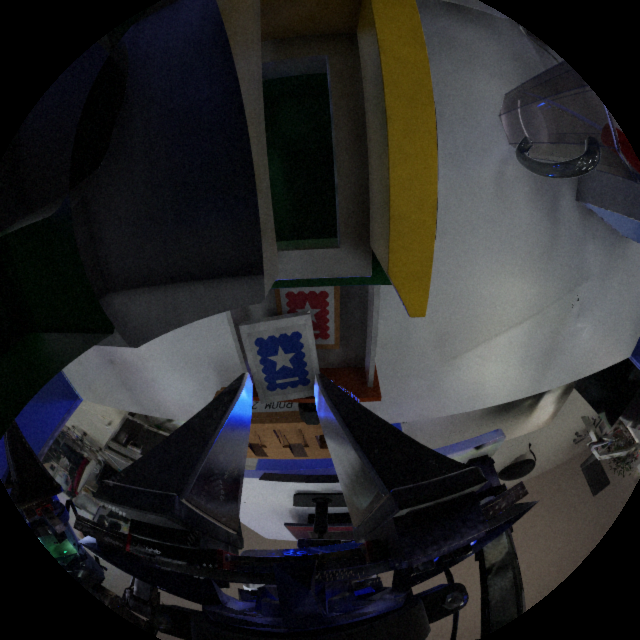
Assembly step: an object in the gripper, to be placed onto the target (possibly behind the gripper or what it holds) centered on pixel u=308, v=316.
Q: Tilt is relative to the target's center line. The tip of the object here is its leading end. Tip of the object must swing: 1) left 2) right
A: 2
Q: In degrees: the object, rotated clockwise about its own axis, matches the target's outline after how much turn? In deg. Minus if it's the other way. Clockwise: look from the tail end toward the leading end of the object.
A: 6
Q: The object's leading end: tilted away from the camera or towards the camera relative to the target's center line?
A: Away
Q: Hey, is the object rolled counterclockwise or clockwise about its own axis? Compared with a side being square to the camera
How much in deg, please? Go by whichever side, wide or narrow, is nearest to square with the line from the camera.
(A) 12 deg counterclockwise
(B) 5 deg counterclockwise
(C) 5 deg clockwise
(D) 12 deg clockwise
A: A
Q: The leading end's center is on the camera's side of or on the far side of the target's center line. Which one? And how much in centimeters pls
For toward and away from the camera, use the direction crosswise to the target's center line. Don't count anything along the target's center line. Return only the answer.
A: 1.4 cm to the far side
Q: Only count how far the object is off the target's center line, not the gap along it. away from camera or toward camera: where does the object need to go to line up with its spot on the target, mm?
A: toward camera, 14 mm
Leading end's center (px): [283, 357]
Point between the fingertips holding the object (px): [288, 378]
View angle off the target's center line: 30 deg
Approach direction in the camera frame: [0.05, -0.51, 0.86]
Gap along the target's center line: 1.8 cm
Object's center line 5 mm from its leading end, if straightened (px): [281, 364]
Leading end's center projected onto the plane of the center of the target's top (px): [289, 336]
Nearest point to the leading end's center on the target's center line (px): [305, 337]
